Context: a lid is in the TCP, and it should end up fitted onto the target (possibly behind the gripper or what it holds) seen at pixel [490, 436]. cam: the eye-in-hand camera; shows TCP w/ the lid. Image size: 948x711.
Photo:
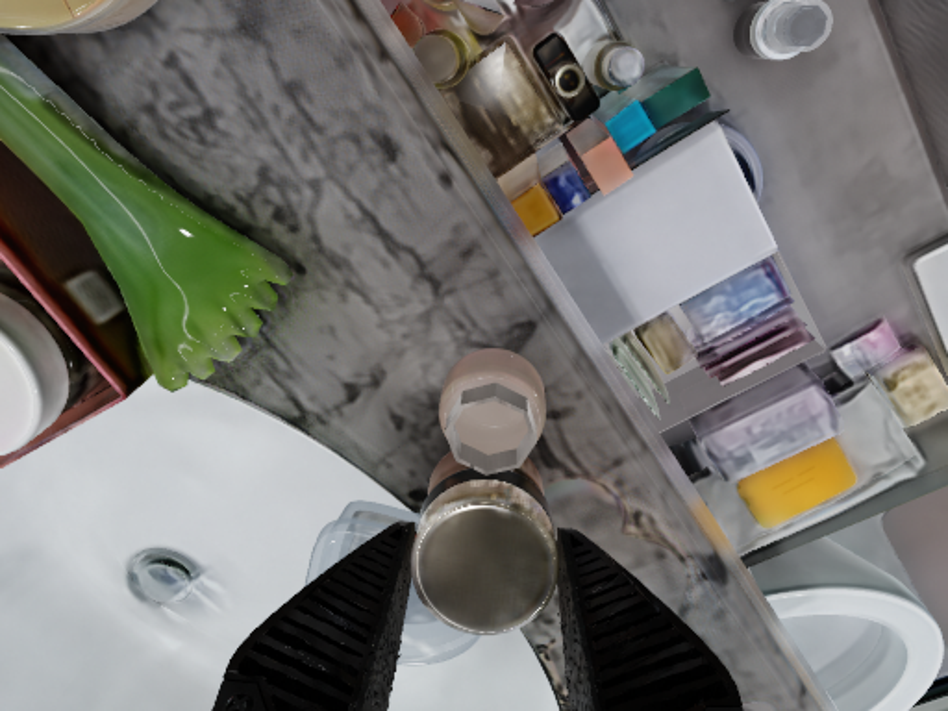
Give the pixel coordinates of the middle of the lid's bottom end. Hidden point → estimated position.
x=485, y=543
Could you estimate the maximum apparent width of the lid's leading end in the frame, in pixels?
138 px
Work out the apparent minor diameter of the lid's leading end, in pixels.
128 px
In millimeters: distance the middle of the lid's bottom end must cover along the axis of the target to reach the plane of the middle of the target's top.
46.7 mm
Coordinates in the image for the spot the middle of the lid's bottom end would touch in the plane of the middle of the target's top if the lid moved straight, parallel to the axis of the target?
x=491, y=441
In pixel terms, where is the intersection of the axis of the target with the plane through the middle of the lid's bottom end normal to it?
x=483, y=538
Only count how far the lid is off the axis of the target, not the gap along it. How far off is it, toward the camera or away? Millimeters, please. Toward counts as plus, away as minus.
-1.6 mm
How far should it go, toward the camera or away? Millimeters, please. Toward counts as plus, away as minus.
+1.6 mm
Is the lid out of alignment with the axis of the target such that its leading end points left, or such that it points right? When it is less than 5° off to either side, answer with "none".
none
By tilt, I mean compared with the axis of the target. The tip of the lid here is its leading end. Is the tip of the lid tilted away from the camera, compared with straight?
Yes
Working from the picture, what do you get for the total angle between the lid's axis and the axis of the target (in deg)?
15°
